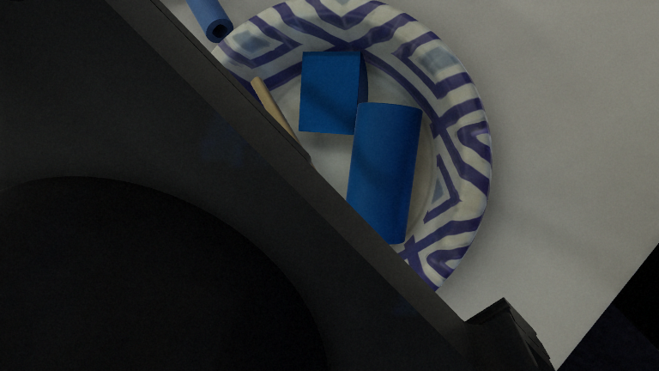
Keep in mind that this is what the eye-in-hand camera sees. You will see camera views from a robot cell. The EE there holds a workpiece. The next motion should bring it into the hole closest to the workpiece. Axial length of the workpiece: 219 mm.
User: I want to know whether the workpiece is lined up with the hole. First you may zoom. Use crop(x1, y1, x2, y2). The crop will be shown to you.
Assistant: crop(170, 0, 310, 140)
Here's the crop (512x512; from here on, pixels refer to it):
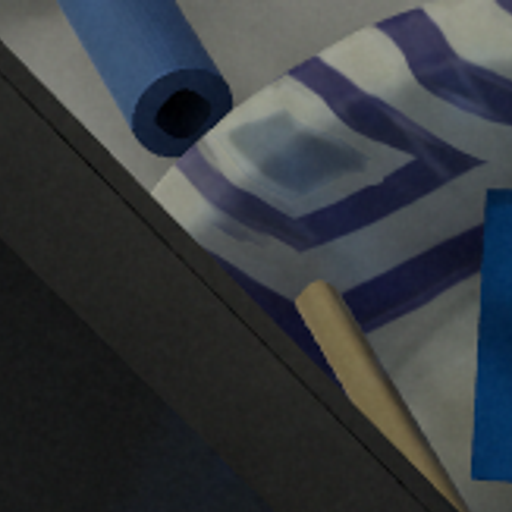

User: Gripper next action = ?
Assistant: Swing the workpiece's back end 4.0° away from the camera, pivoting on its leading end. Move the workpiece 2.5 mm left. Then slide it straight in.
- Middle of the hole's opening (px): (183, 114)
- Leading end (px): (316, 297)
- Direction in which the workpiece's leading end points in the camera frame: [-0.47, -0.76, 0.45]
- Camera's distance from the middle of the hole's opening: 23.2 cm

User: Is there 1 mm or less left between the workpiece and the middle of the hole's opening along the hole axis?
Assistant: No
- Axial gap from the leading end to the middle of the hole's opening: 39.6 mm
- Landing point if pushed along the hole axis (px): (197, 102)
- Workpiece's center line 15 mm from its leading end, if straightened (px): (366, 378)
